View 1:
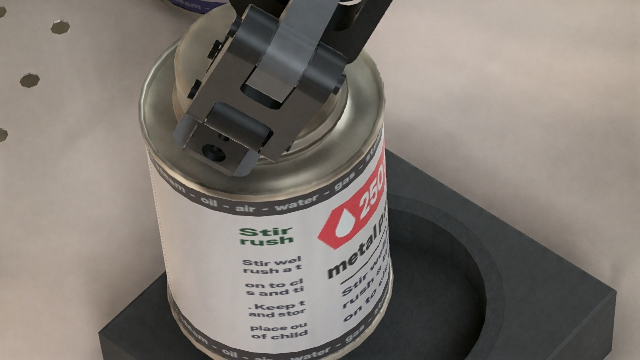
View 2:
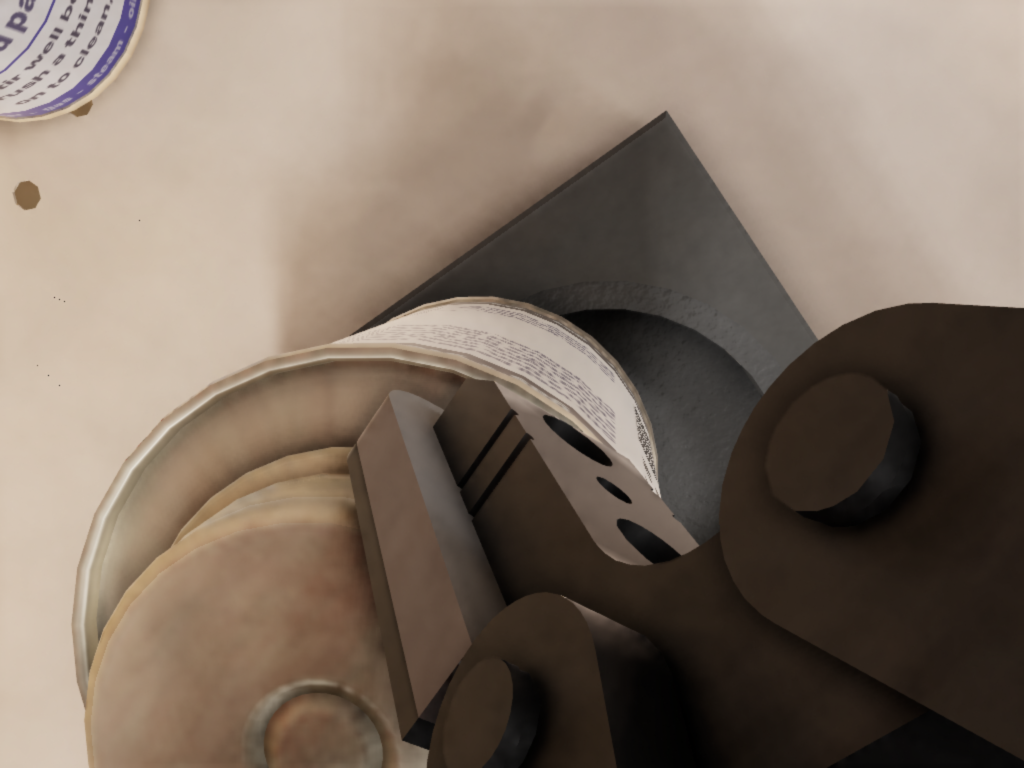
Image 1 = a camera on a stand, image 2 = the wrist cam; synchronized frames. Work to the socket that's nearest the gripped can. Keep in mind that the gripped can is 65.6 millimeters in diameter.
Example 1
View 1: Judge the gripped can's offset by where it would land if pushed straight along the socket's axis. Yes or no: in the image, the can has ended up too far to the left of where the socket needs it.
Yes
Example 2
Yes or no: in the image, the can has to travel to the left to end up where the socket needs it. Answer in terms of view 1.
No
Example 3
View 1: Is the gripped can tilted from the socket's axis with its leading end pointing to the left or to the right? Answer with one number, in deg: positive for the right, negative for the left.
0.4
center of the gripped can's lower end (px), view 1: [280, 281]
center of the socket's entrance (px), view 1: [364, 301]
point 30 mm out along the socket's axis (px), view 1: [361, 238]
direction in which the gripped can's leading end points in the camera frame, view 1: [0.05, 0.64, 0.77]
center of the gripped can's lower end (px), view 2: [481, 471]
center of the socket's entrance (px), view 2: [605, 489]
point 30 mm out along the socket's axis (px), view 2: [606, 538]
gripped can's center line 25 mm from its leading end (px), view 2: [459, 509]
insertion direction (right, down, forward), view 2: [0.10, -0.16, 0.98]
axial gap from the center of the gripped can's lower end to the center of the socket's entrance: 11 mm
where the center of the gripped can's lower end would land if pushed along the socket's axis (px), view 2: [488, 457]
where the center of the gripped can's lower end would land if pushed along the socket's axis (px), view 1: [282, 304]
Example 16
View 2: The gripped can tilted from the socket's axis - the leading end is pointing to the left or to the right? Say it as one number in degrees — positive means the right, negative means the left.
0.4
